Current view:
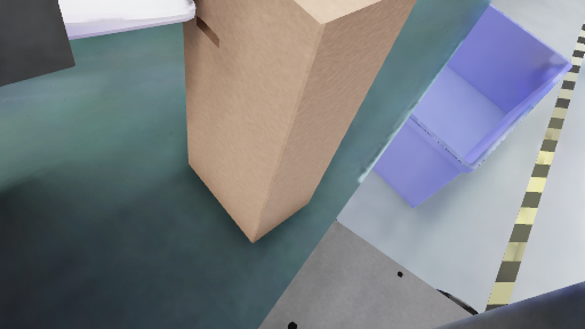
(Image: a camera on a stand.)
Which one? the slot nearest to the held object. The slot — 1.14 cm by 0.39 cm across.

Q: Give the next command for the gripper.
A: Swing the held object's back end 8.2° down in the image and 7.5° away from the camera, pivoting on its leading end. Roll it 2.3° clockwise, as seen from its back end. Move the held object 7.9 mm down in the image. Then guide it straight in.
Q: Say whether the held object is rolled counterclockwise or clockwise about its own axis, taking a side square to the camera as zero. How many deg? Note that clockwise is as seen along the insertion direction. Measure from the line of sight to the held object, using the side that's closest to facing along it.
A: 32.6° clockwise
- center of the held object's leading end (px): (191, 4)
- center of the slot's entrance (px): (207, 31)
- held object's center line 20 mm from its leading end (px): (121, 10)
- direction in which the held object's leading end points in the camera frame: [0.68, -0.36, 0.64]
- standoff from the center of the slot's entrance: 1.6 mm
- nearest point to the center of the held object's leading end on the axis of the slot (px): (202, 32)
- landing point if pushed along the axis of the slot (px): (196, 2)
